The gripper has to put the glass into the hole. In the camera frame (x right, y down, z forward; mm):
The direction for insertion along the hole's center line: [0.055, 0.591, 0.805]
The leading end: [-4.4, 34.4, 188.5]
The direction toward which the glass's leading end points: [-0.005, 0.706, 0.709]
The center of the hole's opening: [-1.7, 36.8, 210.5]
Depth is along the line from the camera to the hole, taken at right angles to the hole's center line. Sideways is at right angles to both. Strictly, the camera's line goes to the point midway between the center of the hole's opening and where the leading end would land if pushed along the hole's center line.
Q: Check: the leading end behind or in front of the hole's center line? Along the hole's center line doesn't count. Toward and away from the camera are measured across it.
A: In front
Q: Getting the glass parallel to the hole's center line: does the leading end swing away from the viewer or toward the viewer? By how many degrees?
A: 8 degrees away
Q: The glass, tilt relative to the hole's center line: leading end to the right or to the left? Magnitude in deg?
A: 5 degrees left
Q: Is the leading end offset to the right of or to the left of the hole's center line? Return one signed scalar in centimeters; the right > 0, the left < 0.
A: -0.32
